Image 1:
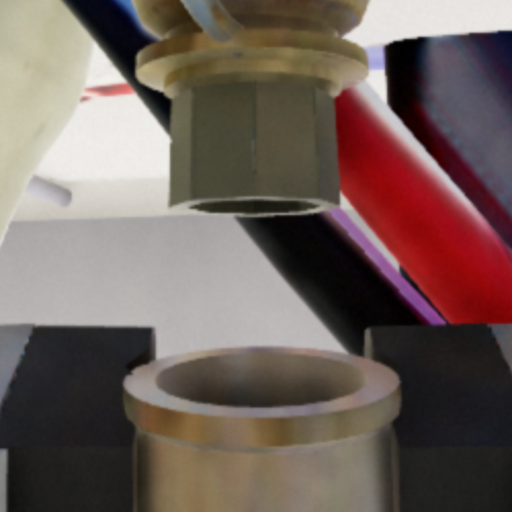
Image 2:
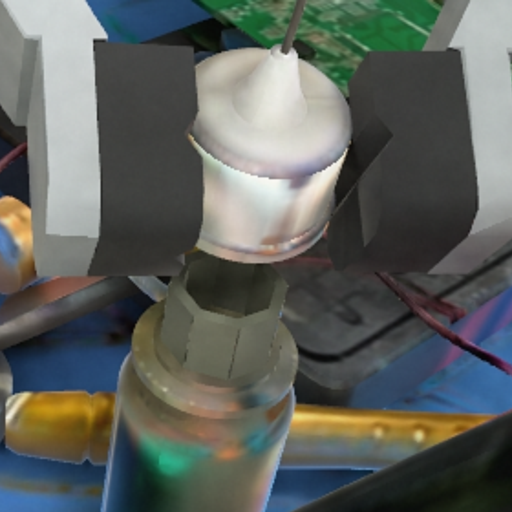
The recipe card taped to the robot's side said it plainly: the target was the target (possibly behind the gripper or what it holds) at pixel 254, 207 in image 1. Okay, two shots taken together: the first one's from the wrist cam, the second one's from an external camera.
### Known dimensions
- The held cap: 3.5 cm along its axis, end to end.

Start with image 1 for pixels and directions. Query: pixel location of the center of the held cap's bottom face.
(261, 377)

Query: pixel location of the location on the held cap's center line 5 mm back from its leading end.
(262, 462)

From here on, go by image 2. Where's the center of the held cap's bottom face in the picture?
(243, 190)

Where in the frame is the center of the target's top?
(229, 285)

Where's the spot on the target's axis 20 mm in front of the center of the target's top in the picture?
(260, 137)

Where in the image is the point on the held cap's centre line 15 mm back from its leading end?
(273, 86)

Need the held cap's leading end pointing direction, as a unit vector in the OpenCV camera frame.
[-0.15, 0.50, 0.85]

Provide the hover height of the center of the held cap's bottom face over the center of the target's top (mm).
11.2

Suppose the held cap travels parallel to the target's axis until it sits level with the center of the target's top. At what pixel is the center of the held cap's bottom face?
(226, 269)

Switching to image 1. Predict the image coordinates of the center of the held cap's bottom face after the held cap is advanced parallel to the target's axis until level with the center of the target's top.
(257, 203)

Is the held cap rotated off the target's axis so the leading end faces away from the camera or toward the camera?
toward

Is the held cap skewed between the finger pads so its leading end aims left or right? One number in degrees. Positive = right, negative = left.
0

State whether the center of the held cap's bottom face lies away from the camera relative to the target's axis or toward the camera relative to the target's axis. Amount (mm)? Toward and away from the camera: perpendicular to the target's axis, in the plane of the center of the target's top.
2.7 mm toward

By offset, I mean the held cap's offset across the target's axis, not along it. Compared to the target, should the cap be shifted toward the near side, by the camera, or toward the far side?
Toward the far side, 2.7 mm.

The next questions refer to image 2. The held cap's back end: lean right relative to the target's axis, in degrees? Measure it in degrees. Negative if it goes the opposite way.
3

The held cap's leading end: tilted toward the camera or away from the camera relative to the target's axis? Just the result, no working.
away
